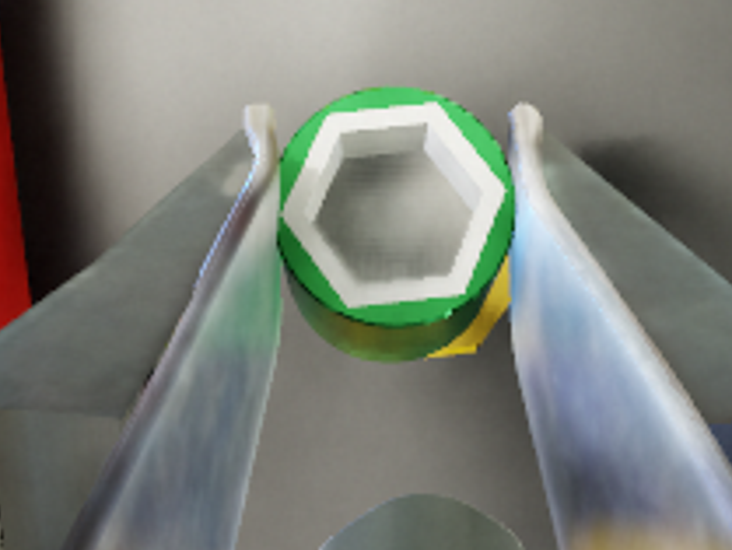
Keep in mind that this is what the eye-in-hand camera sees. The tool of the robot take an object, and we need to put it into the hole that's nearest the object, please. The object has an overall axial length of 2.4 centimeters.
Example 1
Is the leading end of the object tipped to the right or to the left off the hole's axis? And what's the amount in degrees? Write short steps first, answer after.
Leading end at (389,256)
20 mm back along its center line: (392,212)
If it were straight, that would be at (335,273)
The difference has a component of 52.9 px to the right
At about 10.54 px/mm, that's 52.9 / 10.54 = 5.0 mm
Its back end leans asin(5.0 / 20) = 14° that way, so its leading end points to the left
Answer: 14° left

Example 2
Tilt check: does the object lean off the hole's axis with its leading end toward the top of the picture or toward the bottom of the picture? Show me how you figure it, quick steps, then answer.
Leading end at (389,256)
20 mm back along its center line: (392,212)
If it were straight, that would be at (335,273)
The difference has a component of 60.3 px toward the top of the picture
At about 11.06 px/mm, that's 60.3 / 11.06 = 5.5 mm
Its back end leans asin(5.5 / 20) = 16° that way, so its leading end points toward the bottom of the picture
Answer: Down
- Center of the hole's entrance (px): (412,247)
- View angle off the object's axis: 11°
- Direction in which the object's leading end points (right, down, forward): [0.00, 0.37, 0.93]
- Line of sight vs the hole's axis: 14°

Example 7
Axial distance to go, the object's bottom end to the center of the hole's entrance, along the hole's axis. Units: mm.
Can't tell exactly when looking along the axis: probably 6 to 22 mm. A look from the side would help.
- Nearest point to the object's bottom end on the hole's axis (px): (395,252)
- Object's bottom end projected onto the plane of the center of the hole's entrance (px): (407,251)
